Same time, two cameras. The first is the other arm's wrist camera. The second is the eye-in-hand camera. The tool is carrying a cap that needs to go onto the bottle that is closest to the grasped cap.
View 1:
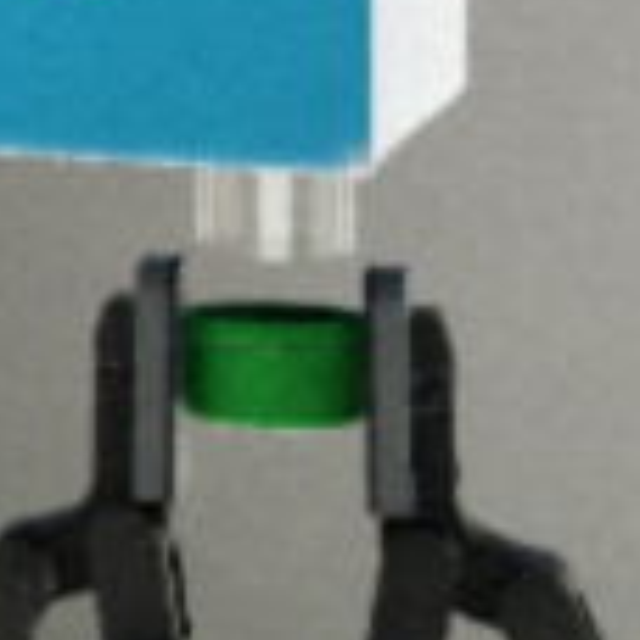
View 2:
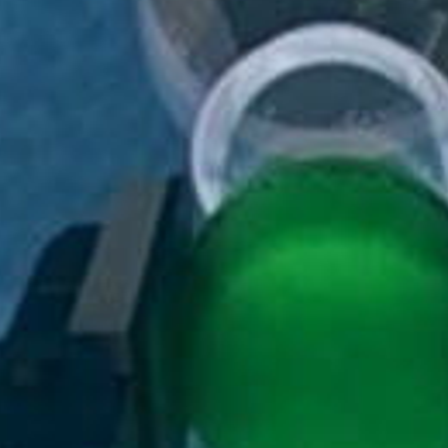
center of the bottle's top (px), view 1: (274, 246)
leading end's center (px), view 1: (274, 312)
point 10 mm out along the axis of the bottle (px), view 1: (274, 308)
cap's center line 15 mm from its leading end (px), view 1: (275, 406)
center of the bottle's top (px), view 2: (333, 229)
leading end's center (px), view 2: (334, 296)
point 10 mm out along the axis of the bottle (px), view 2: (334, 276)
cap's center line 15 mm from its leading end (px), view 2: (337, 370)
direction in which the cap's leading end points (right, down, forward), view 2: [0.03, -0.32, 0.95]
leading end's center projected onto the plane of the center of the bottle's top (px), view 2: (333, 243)
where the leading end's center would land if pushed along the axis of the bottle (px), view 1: (274, 245)
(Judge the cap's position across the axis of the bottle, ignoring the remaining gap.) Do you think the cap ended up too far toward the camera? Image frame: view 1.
No
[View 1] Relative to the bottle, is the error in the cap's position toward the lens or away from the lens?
Away from the lens
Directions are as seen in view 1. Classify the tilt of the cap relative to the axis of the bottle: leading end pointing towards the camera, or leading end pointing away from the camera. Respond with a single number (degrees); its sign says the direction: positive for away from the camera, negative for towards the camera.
4
